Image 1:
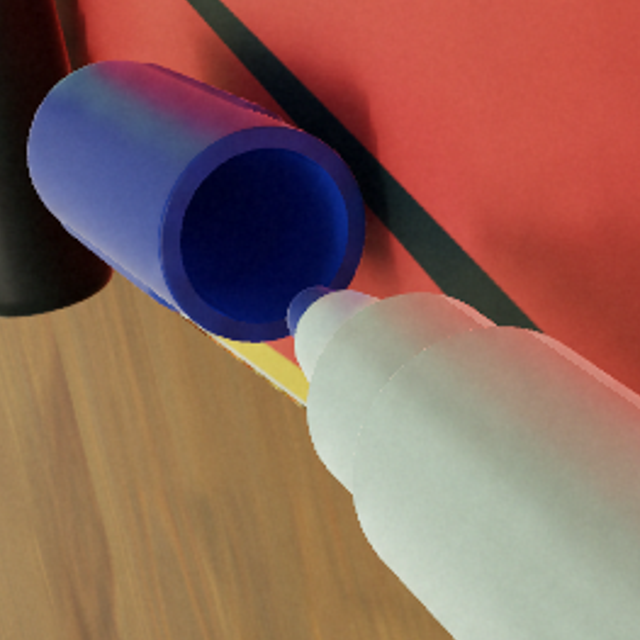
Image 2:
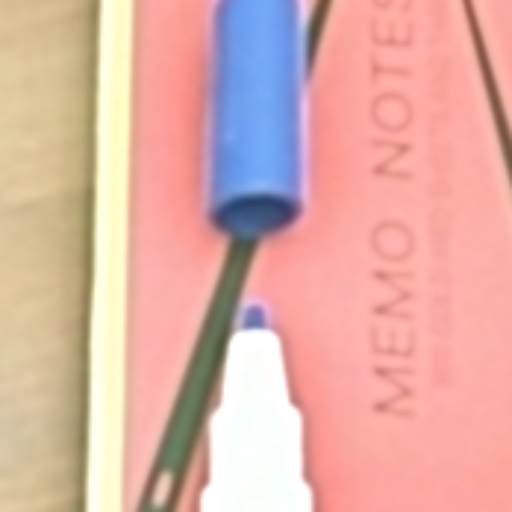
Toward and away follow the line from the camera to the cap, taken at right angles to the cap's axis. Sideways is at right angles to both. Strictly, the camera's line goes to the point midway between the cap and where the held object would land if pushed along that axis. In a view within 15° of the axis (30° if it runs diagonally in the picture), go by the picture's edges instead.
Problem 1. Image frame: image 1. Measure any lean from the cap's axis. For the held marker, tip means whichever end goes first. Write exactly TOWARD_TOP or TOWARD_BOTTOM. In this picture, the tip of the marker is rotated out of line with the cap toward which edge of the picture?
TOWARD_TOP
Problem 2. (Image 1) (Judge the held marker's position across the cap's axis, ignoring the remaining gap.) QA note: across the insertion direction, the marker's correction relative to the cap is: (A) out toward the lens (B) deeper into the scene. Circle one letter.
B
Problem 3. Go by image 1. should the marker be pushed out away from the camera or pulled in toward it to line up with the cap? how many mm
pushed out away from the camera, 2 mm
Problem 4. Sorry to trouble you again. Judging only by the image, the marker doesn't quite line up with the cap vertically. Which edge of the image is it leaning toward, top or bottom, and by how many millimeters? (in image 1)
Bottom, 3 mm
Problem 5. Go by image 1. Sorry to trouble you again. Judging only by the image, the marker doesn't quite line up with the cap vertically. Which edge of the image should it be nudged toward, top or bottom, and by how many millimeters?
Top, 3 mm
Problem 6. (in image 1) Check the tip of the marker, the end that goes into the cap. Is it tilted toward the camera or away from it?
Away from it
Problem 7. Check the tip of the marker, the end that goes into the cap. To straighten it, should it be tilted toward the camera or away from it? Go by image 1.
Toward the camera
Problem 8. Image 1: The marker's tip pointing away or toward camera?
away
